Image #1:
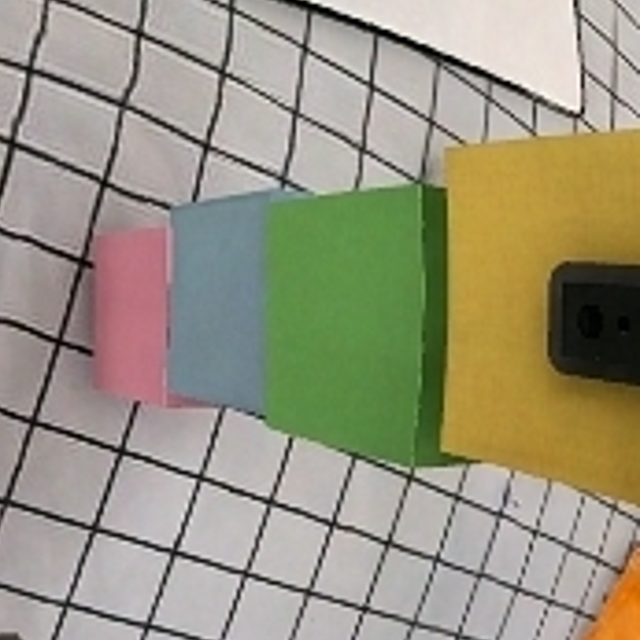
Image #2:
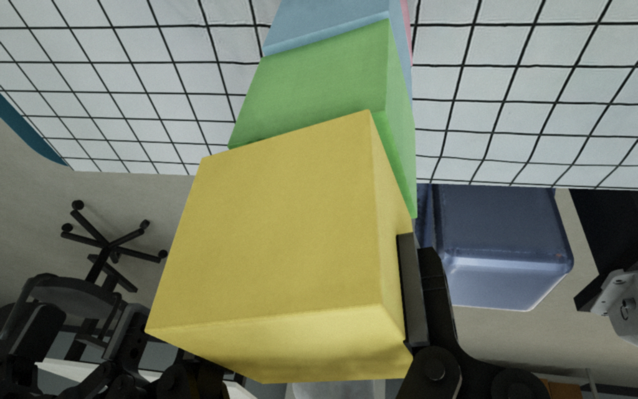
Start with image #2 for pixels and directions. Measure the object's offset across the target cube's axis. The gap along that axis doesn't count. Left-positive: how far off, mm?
5.5 mm
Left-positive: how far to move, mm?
-5.5 mm
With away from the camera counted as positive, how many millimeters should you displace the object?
5.2 mm
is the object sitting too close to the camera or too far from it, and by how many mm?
too close to the camera, 5.2 mm
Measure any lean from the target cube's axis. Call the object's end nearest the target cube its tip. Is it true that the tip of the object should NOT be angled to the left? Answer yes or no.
yes
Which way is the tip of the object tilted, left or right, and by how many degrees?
Left, 5 degrees
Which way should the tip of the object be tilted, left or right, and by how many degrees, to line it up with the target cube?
Right, 5 degrees
